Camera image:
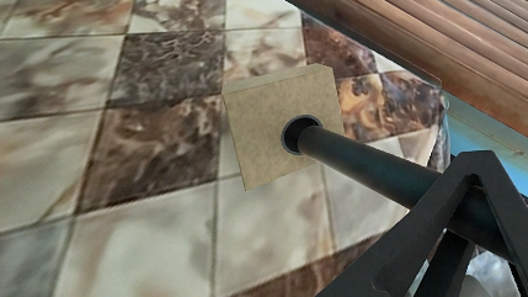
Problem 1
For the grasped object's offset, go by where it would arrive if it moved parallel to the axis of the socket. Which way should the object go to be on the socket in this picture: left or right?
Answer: left
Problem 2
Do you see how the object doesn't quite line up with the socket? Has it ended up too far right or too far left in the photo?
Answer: It's ended up too far right.
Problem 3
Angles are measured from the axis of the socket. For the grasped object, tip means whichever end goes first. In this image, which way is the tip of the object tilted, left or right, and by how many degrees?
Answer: Left, 16.2 degrees
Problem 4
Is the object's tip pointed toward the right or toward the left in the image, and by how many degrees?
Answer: Toward the left, 16.2°
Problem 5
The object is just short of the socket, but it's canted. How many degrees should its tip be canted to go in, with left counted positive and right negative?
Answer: -16.2°
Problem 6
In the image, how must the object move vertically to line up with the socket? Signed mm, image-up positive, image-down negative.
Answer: +2.4 mm
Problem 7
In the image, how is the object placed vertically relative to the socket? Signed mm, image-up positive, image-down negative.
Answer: -2.4 mm
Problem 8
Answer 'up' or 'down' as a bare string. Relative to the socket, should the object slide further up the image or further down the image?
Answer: up
